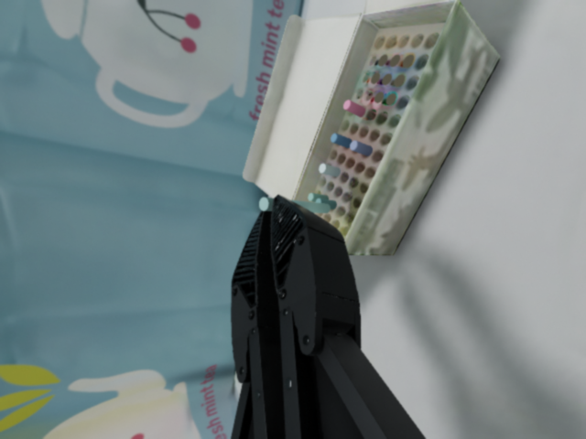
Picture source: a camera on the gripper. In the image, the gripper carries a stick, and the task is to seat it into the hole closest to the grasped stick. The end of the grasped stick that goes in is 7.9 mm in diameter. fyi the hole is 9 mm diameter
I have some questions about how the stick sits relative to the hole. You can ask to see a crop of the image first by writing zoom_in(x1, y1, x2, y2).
zoom_in(290, 160, 390, 260)
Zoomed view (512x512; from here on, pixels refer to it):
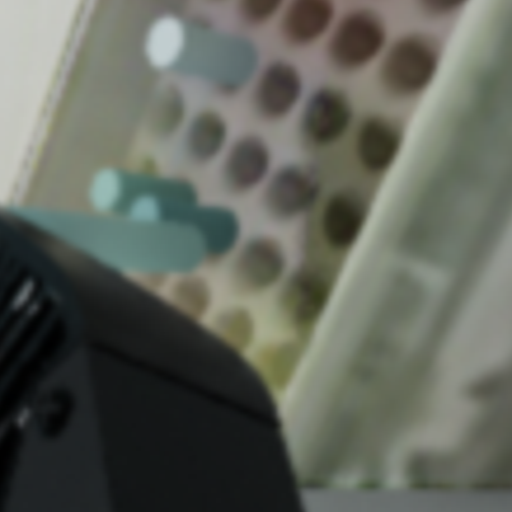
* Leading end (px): (186, 249)
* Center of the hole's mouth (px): (265, 260)
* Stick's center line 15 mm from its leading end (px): (132, 245)
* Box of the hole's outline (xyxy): [246, 235, 285, 286]
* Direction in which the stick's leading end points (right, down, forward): [0.65, 0.01, 0.76]
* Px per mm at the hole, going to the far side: 4.3
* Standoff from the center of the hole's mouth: 22.1 mm
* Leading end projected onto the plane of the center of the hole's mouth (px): (280, 263)
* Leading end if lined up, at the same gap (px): (171, 246)
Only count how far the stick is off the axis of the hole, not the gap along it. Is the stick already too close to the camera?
Yes
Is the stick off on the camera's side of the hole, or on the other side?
the camera's side
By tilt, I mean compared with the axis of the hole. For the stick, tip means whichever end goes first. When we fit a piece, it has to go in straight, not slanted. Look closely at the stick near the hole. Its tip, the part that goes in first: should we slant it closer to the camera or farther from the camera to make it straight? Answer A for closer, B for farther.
A
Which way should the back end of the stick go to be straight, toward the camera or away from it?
Away from the camera, by 14°.
